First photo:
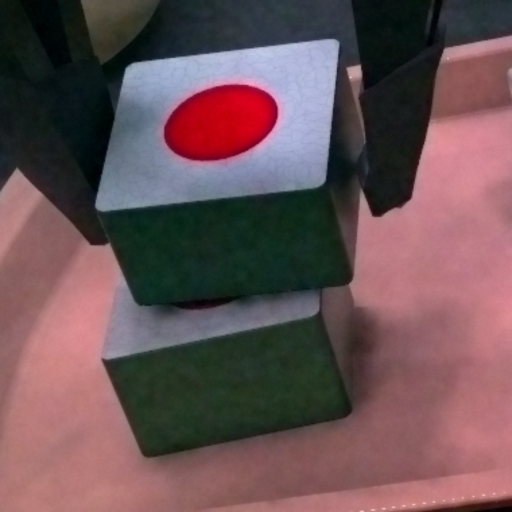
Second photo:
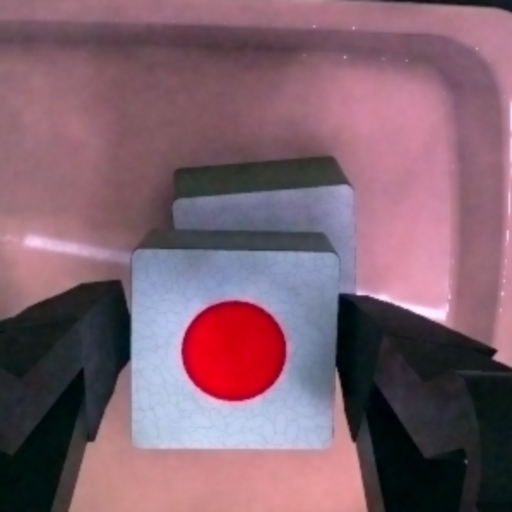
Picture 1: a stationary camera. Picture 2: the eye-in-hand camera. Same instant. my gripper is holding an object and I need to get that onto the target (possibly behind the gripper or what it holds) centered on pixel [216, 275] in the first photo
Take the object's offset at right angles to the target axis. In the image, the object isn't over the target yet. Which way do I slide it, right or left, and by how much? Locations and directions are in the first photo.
Left, 9.0 mm
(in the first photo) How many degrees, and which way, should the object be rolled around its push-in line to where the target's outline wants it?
5.6° counterclockwise.
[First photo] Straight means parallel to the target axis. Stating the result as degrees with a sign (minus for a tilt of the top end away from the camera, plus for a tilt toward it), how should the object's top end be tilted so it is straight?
-12.2°
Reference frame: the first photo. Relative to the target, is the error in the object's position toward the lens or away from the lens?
Away from the lens
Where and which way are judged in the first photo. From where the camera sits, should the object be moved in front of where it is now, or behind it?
in front
